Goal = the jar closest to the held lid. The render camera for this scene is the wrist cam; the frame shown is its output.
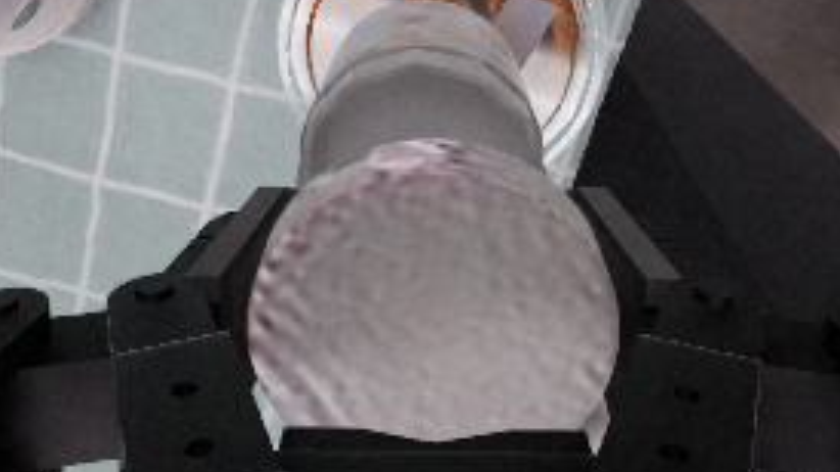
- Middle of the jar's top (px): [420, 180]
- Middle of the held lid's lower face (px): [431, 295]
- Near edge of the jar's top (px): [422, 62]
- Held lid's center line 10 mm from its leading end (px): [432, 337]
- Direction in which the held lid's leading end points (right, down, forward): [0.03, -0.29, 0.96]
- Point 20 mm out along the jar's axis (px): [418, 237]
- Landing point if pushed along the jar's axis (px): [432, 193]

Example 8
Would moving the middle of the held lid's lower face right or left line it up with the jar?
Left

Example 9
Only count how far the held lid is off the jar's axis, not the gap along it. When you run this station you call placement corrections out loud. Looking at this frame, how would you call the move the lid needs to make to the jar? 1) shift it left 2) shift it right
1

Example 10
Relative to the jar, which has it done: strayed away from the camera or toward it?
away

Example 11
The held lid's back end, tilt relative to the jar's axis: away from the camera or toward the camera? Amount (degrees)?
1° toward
